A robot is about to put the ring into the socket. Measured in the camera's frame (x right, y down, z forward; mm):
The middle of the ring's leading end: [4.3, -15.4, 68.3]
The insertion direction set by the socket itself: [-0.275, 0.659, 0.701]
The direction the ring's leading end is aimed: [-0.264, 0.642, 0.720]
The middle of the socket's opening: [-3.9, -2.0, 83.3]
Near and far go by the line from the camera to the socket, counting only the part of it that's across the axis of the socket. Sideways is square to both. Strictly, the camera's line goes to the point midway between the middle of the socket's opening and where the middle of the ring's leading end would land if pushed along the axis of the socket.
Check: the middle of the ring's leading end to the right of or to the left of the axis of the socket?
right
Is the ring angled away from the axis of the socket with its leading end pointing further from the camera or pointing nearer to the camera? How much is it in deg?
2° further
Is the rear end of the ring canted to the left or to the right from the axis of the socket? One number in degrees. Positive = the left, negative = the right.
0
